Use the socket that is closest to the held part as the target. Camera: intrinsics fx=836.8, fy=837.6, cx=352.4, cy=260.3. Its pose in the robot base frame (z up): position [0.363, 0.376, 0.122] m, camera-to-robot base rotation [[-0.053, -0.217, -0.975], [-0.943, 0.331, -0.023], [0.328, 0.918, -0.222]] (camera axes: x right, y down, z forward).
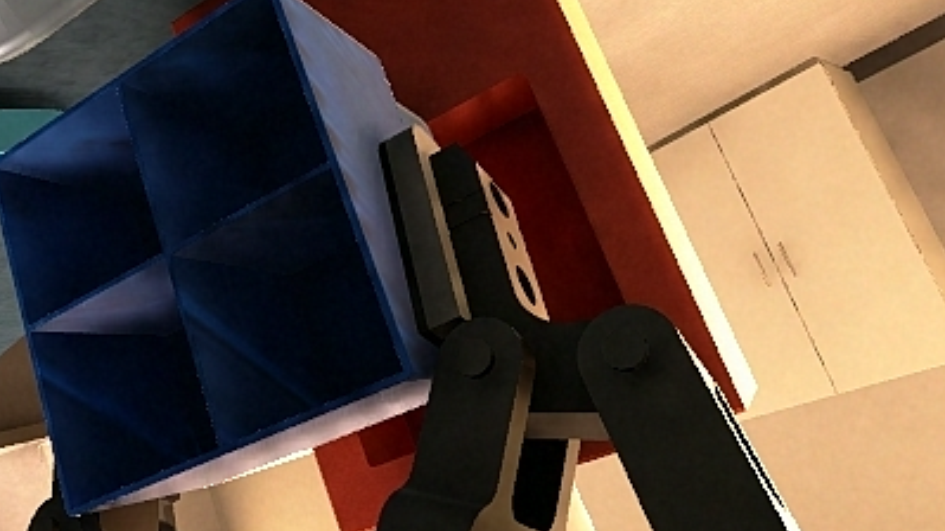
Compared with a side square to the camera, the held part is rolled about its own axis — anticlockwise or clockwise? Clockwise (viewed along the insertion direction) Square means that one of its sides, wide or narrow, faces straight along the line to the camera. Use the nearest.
Anticlockwise
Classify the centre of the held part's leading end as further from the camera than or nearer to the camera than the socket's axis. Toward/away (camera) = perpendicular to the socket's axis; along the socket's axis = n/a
Further
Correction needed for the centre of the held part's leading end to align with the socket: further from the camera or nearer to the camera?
Nearer
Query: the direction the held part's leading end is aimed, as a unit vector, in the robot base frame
[-0.91, -0.41, 0.05]
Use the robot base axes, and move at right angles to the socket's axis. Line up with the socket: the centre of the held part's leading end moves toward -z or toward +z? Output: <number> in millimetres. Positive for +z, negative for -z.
5.9
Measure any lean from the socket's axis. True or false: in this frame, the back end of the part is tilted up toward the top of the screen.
True
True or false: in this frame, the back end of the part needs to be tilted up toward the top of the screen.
False
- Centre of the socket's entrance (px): [444, 276]
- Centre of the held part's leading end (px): [345, 283]
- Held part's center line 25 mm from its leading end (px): [284, 273]
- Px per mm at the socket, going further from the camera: 4.4
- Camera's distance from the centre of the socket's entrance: 17.9 cm
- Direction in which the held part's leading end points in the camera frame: [0.45, 0.10, 0.88]
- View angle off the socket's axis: 22°
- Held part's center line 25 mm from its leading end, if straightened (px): [282, 280]
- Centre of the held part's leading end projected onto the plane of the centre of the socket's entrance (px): [361, 284]
